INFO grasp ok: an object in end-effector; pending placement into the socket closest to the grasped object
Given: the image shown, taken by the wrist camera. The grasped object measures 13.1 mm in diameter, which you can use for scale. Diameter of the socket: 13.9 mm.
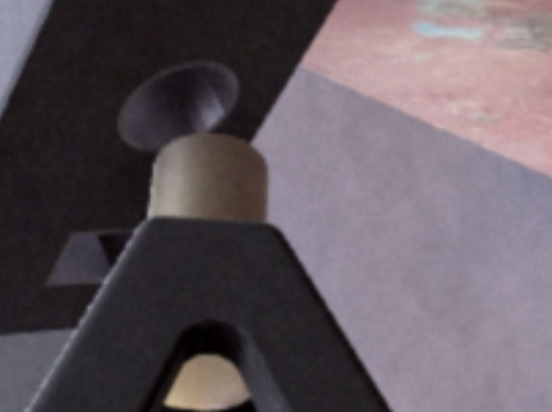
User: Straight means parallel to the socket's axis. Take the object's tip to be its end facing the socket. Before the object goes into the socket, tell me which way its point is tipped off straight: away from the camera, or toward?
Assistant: Away
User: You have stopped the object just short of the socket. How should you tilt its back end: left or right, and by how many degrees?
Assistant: Right, 23.6°
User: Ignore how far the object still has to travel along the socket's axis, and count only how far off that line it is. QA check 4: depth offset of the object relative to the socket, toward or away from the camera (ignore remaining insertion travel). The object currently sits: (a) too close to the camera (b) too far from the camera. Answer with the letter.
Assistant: a
